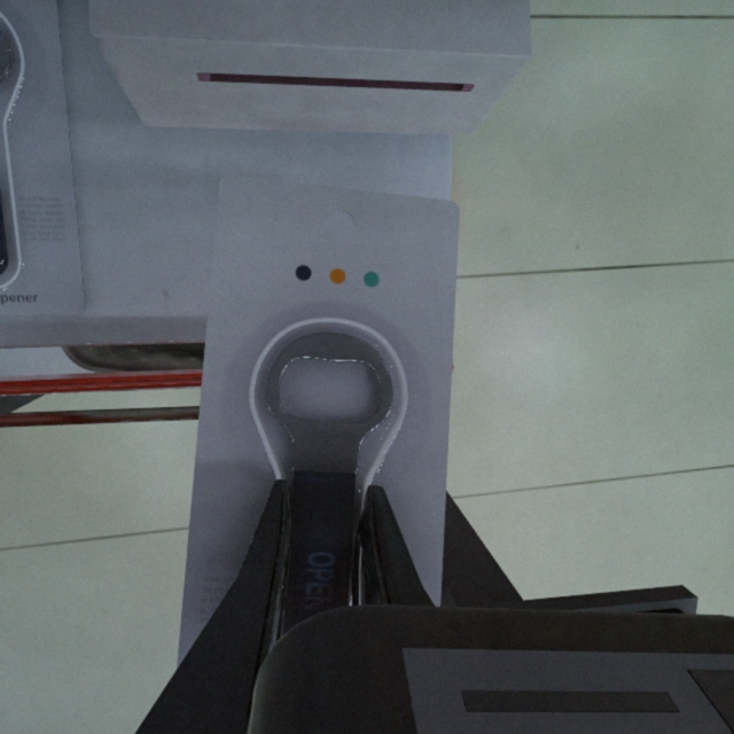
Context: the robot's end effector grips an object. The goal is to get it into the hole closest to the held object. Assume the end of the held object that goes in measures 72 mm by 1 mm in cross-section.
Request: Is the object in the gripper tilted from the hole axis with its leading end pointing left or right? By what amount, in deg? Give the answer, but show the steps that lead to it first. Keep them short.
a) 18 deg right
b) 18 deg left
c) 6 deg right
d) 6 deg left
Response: Leading end at (343, 188)
50 mm back along its center line: (332, 354)
If it were straight, that would be at (349, 355)
The difference has a component of 16.6 px left
At about 3.4 px/mm, that's 16.6 / 3.4 = 4.9 mm
Its rear end leans asin(4.9 / 50) = 6° that way, so its leading end points right
Answer: c
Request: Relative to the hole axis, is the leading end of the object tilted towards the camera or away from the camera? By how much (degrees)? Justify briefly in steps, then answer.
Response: If it were straight, the object would be seen about 71° from end-on
It's seen about 66° from end-on
Its rear end leans 71 - 66 = 5° towards the camera, so its leading end points away from the camera
Answer: Away, 5 deg
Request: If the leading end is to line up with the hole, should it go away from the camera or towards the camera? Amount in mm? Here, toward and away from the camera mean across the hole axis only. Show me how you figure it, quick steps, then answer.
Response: Leading end at (343, 188), hole at (340, 82)
Gap along the axis ≈ 30.6 mm
Pushed straight in, it lands at (340, 87)
Its miss has a component of 4.6 px away from the camera
Scale that way ≈ 1.85 px/mm
Offset = 4.6 / 1.85 = 2.5 mm
Answer: Towards, 2.5 mm
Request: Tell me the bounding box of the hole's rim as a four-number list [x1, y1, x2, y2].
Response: [207, 73, 465, 91]
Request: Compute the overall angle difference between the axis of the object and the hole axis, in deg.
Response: 7 deg
